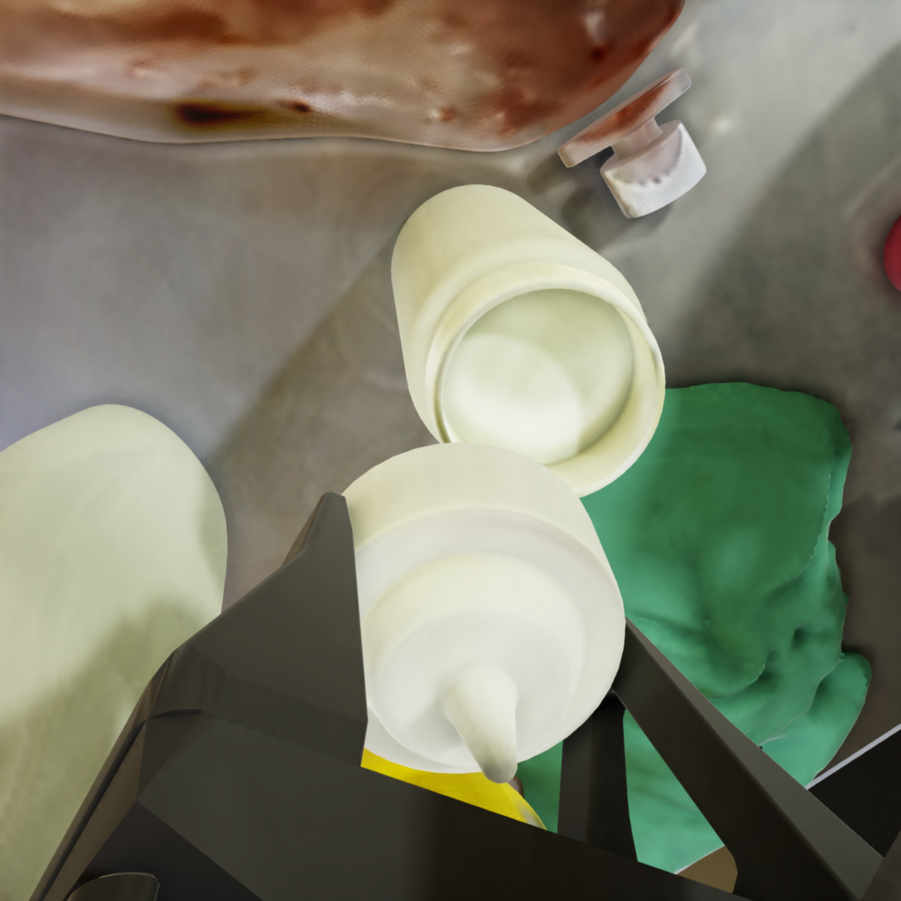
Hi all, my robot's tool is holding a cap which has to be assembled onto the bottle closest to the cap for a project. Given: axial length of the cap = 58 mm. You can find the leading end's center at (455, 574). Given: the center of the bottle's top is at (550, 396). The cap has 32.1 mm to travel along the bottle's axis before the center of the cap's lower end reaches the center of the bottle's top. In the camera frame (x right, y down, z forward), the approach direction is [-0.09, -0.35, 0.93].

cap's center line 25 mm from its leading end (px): (469, 655)
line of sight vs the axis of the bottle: 21°
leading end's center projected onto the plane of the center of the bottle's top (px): (441, 505)
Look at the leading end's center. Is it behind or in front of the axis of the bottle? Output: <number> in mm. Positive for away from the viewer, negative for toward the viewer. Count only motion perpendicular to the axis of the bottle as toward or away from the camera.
14.9
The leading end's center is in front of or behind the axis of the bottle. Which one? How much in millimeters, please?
14.9 mm behind
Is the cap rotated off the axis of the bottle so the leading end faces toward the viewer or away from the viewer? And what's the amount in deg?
3° toward
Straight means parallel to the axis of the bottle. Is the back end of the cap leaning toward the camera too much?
No
